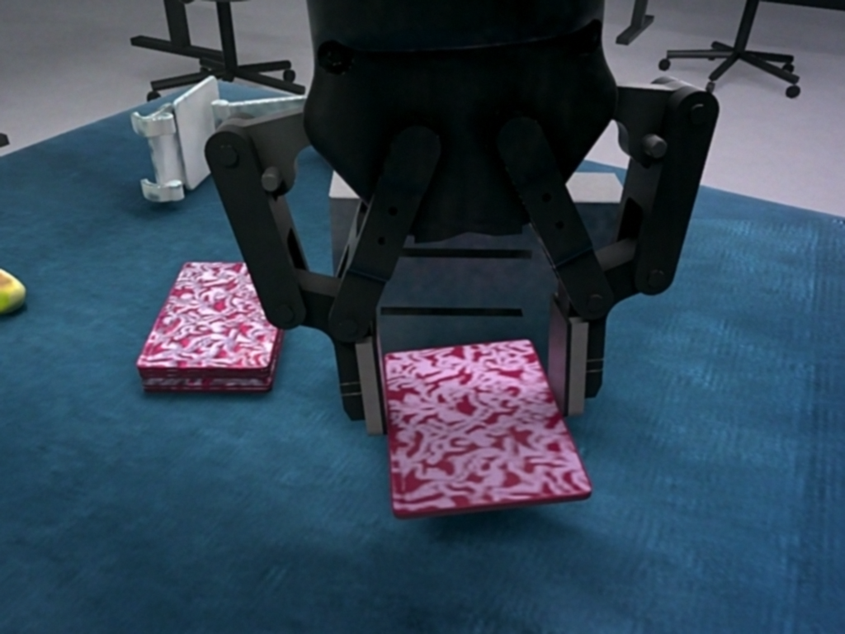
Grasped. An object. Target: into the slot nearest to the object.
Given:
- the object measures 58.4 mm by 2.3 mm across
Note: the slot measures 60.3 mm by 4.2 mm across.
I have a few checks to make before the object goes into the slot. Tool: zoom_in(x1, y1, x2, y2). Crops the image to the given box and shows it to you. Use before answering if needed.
zoom_in(210, 254, 590, 634)
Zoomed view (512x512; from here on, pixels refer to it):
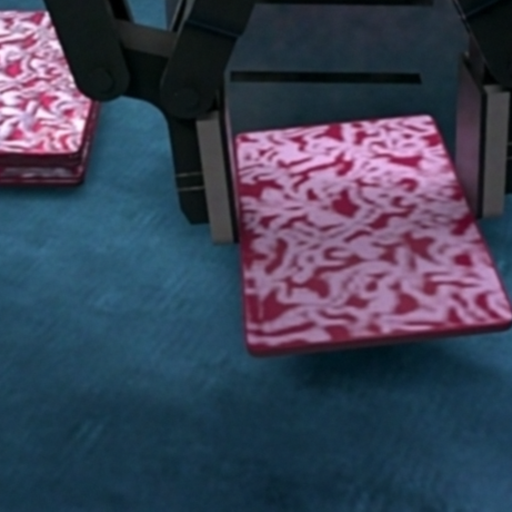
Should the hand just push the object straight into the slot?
Not yet. Tilt the object's rear end 3.8 degrees left and 7.2 degrees to the far side, pivoting on its leading end. Turn it 5.5 degrees clockwise, as seen from its rear end. Shift the object 3 mm to the near side. Then guide it straight in.
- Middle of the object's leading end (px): (333, 127)
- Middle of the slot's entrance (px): (326, 77)
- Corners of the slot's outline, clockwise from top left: (230, 70), (423, 73), (422, 84), (230, 81)
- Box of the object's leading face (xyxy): [236, 114, 429, 140]
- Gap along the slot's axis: 21 mm
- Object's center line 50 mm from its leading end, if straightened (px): (345, 250)
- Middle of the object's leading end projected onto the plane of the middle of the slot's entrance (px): (329, 85)
